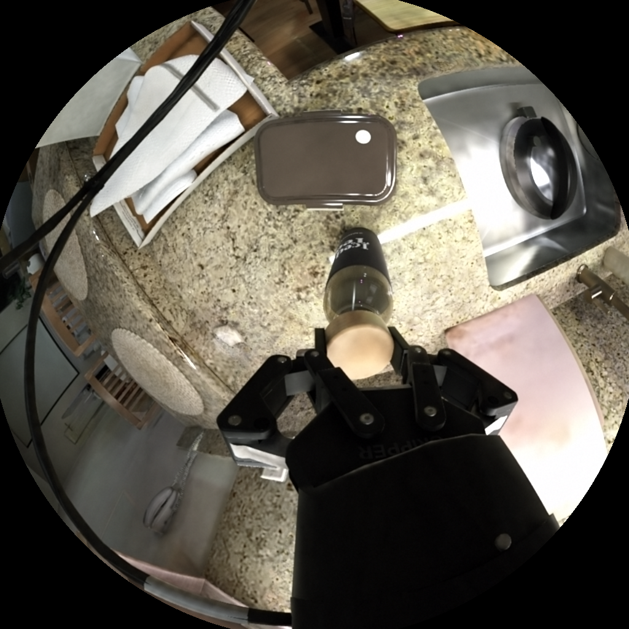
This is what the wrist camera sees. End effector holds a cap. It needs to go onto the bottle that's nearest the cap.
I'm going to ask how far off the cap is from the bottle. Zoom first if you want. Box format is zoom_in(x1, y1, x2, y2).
zoom_in(300, 260, 420, 380)
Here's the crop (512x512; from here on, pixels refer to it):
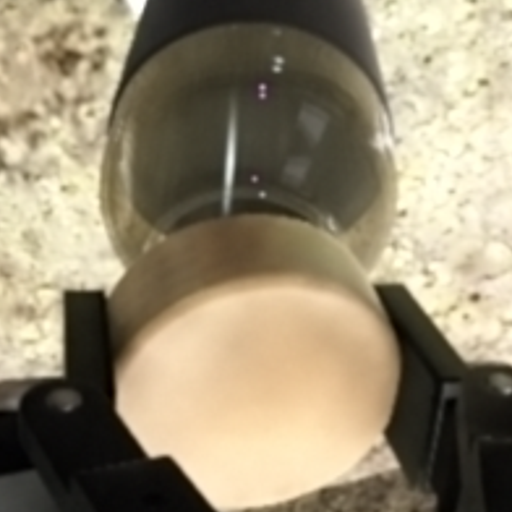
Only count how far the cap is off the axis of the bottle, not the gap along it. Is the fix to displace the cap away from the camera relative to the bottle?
Yes
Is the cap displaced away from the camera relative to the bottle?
No
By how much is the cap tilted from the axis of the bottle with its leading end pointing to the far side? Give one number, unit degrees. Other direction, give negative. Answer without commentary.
+4
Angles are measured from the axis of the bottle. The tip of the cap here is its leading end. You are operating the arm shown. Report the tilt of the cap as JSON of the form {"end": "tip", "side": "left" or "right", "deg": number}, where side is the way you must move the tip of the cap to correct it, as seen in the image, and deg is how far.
{"end": "tip", "side": "right", "deg": 11}
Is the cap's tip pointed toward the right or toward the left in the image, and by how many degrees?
Toward the left, 11°
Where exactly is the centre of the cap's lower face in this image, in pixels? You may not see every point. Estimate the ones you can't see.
(236, 330)
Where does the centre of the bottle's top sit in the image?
(243, 277)
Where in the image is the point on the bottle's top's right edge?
(348, 283)
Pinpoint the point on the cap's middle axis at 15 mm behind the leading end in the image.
(250, 383)
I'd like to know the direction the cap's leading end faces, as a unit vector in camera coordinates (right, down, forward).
[-0.01, -0.51, 0.86]
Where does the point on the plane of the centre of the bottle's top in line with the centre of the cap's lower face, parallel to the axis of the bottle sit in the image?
(240, 266)
